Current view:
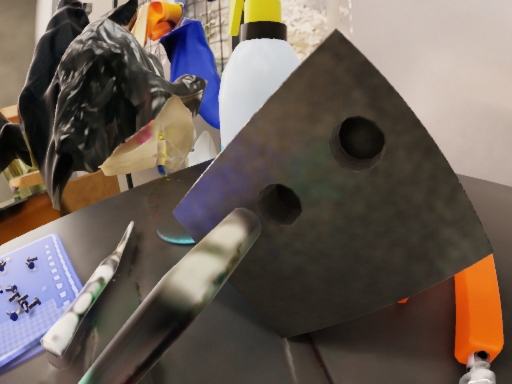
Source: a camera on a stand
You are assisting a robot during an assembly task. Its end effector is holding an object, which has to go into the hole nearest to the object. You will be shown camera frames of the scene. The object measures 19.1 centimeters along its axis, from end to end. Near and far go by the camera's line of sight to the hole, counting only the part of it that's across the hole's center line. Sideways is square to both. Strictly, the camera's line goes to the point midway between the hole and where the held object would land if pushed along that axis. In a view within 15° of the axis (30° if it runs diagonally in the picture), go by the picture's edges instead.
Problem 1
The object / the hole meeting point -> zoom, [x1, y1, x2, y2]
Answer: [130, 120, 340, 330]
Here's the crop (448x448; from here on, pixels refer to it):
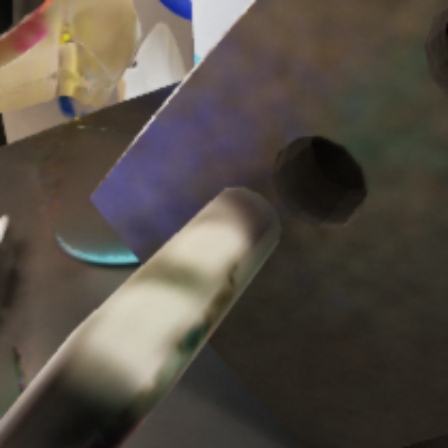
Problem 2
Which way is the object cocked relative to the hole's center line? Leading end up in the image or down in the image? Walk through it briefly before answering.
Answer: Leading end at (246, 220)
30 mm back along its center line: (113, 364)
If it were straight, that would be at (102, 345)
The difference has a component of 21.3 px down in the image
At about 9.56 px/mm, that's 21.3 / 9.56 = 2.2 mm
Its rear end leans asin(2.2 / 30) = 4° that way, so its leading end points up in the image
So: Up
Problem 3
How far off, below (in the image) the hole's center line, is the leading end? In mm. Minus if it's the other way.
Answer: -3.5
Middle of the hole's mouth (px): (318, 184)
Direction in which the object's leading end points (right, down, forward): [0.44, -0.43, 0.79]
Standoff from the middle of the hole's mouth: 19.5 mm
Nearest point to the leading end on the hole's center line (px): (263, 238)
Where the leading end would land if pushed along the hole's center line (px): (304, 168)
